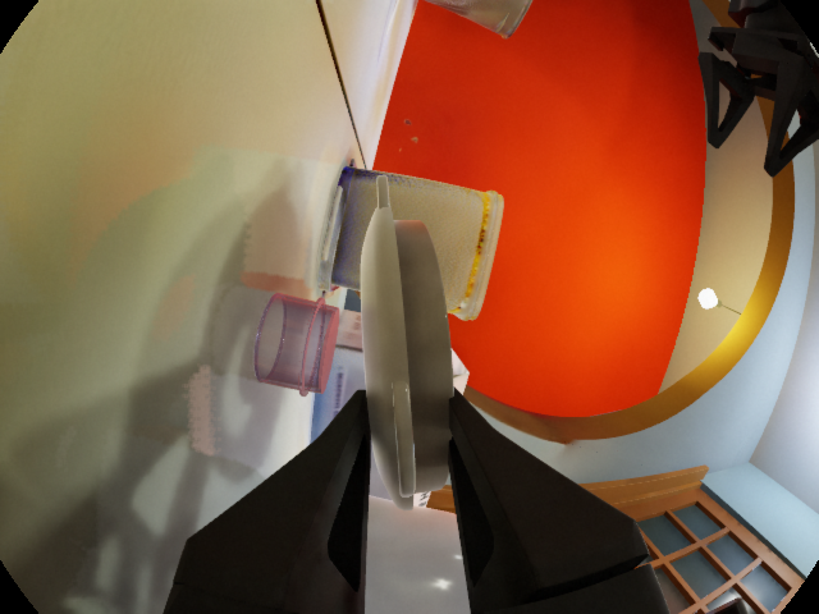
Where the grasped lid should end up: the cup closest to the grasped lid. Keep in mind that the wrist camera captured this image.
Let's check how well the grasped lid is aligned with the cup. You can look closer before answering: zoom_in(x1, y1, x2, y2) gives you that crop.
zoom_in(240, 214, 640, 614)
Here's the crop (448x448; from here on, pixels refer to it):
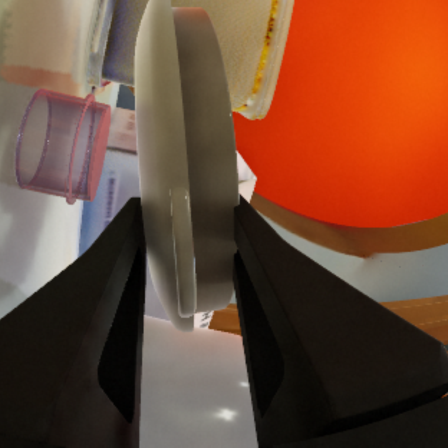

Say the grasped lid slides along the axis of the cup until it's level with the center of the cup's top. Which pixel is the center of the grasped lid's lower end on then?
[101, 154]

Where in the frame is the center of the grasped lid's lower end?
[144, 163]

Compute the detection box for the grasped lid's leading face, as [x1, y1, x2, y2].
[133, 30, 154, 295]

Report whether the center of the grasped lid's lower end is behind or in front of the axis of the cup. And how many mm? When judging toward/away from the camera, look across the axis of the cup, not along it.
Can't tell exactly from this view: somewhere between 5 mm in front and 19 mm behind. A closer look or another angle would help.

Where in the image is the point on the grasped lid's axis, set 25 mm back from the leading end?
[203, 158]

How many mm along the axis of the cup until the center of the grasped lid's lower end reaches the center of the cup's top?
18 mm

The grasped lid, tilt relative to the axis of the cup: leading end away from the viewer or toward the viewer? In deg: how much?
away, 3.2°

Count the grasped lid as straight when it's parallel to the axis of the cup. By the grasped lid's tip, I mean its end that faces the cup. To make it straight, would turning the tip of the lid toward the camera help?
Yes

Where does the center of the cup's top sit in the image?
[101, 153]

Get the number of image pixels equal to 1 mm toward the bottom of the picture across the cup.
2.5

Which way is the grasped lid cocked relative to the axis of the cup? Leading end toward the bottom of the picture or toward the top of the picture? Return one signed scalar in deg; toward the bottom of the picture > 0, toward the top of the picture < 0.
14.3

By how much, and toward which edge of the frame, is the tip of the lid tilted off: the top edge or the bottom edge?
14.3° toward the bottom edge

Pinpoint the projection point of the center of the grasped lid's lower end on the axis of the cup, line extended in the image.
[144, 162]
